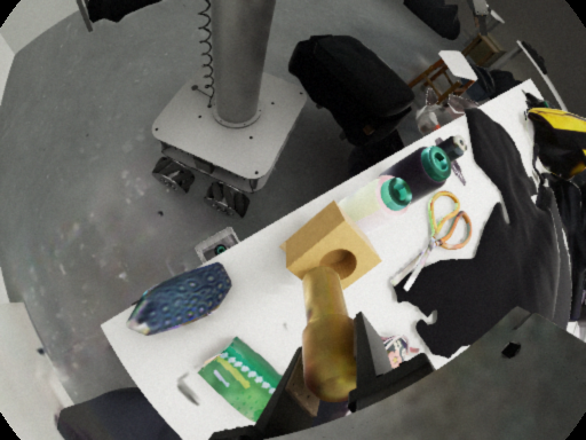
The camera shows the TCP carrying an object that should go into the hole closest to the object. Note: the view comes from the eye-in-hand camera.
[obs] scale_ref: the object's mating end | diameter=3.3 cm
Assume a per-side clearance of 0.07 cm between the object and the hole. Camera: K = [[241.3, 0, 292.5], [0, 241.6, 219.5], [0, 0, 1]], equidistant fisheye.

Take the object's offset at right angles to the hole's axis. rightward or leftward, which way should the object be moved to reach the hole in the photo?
rightward
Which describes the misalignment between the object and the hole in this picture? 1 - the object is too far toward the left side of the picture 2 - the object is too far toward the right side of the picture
1
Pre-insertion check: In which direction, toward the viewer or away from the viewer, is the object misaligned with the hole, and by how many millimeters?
Away from the viewer, 8.1 mm
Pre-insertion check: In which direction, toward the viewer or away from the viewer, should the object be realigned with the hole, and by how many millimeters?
Toward the viewer, 8.1 mm
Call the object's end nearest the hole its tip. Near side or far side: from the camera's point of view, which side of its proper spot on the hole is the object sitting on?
Far side
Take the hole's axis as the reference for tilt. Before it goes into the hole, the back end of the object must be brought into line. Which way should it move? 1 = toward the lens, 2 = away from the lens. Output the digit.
2
